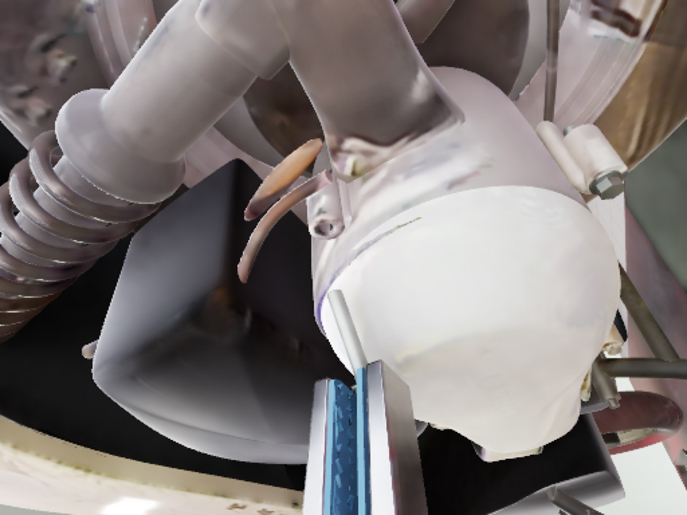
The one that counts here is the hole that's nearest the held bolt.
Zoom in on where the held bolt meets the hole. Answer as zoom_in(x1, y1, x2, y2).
zoom_in(260, 210, 430, 380)
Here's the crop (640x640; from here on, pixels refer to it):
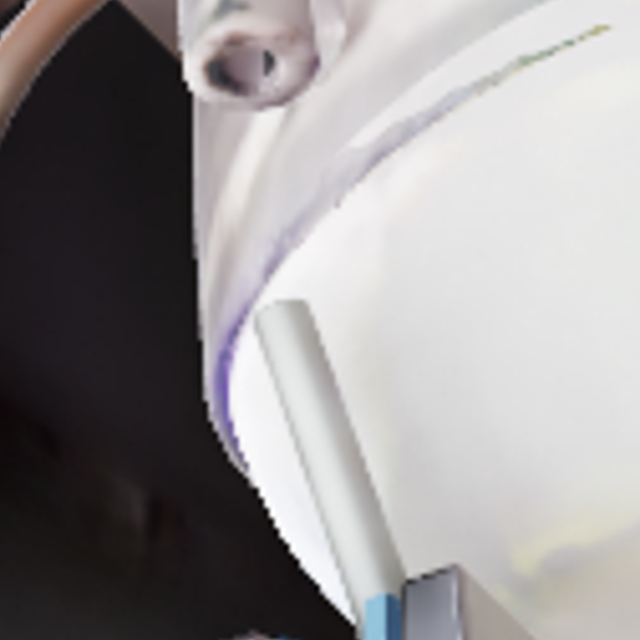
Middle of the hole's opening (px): [252, 71]
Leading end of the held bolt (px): [277, 306]
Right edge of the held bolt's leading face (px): [307, 296]
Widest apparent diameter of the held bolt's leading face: 60 px
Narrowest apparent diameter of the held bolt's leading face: 16 px
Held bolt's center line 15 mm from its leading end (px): [328, 451]
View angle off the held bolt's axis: 75°
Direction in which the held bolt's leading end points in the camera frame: [-0.33, -0.89, 0.33]
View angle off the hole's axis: 49°
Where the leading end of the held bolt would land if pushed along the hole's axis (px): [258, 74]
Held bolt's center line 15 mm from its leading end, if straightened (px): [289, 444]

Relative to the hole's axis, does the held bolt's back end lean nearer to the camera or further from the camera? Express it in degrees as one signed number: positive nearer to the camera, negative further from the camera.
-17

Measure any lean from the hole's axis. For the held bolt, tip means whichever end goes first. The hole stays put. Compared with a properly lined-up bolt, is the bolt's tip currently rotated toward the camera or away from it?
The tip is rotated 17° toward the camera.

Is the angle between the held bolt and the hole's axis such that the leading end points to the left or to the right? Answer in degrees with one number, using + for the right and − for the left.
-14

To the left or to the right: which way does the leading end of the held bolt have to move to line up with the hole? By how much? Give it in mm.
1 mm left
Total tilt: 22°
